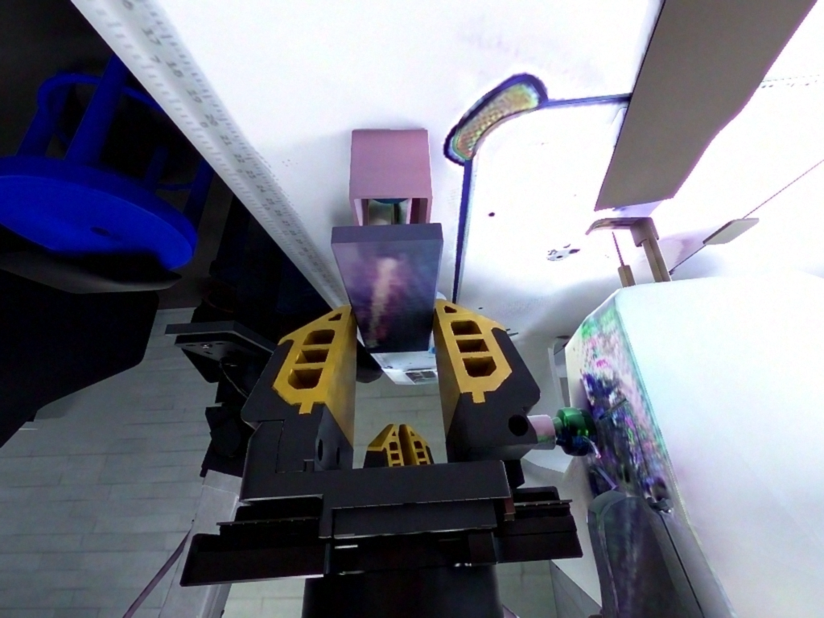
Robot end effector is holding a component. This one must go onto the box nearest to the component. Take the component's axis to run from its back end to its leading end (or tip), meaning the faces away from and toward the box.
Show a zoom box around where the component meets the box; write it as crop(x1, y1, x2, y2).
crop(240, 70, 580, 410)
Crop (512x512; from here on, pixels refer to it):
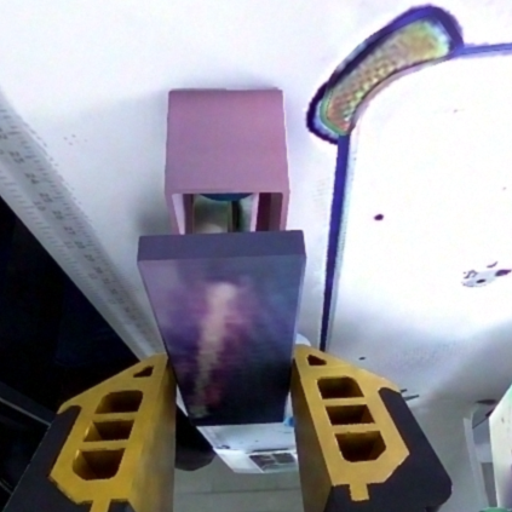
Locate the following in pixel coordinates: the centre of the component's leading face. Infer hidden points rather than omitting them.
(231, 344)
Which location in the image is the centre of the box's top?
(232, 281)
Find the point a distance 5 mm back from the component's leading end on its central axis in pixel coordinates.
(232, 358)
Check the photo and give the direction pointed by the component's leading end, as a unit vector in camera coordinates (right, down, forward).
[-0.05, -0.88, 0.48]
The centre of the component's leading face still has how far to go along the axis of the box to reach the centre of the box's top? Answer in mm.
28.3 mm
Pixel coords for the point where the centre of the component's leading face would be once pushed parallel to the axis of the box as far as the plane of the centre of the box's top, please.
(230, 265)
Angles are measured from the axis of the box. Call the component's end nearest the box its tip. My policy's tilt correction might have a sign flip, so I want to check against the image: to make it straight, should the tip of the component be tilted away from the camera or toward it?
The tip should be tilted toward the camera.
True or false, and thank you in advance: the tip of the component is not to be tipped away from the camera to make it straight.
True
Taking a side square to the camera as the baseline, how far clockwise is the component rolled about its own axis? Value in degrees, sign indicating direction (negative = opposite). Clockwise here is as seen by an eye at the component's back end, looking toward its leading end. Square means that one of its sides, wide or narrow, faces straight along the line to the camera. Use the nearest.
-1.9
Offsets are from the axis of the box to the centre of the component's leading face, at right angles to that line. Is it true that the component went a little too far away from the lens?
No
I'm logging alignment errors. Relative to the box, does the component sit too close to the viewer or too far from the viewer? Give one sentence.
It sits too close to the viewer.
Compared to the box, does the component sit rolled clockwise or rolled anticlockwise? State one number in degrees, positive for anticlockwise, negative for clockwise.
0.8
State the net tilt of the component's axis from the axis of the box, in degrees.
6.9
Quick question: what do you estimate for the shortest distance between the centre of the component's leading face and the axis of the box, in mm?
10.3
